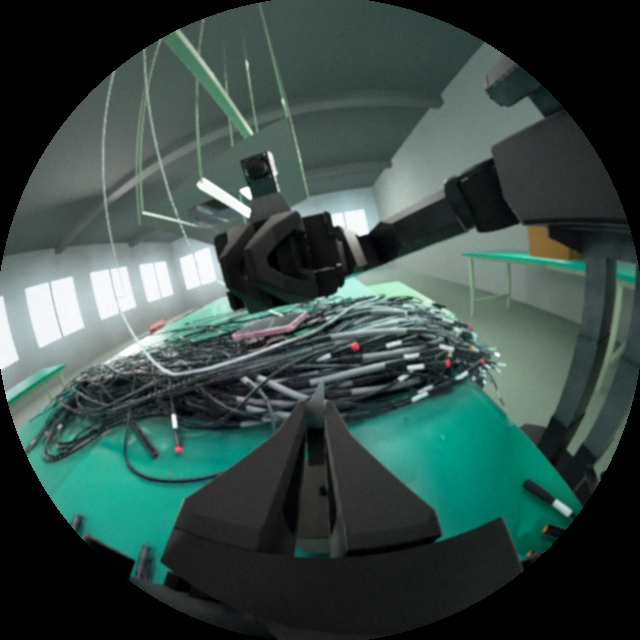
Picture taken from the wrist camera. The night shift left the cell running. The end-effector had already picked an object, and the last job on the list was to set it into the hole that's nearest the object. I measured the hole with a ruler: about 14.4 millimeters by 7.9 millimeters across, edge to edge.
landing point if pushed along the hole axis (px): (324, 483)
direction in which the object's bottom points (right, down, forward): [0.00, 0.95, 0.32]
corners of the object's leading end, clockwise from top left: (307, 462), (325, 460), (326, 465), (308, 467)
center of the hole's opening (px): (330, 490)
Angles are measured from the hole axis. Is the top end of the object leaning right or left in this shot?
Right.
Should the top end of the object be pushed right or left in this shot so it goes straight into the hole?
Left.
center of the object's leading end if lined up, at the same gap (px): (323, 472)
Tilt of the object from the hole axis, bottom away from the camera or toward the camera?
away
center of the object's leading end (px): (317, 464)
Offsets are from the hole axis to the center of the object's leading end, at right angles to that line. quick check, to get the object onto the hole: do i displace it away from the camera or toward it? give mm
toward the camera, 7 mm
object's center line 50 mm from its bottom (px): (315, 401)
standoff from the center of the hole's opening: 23 mm
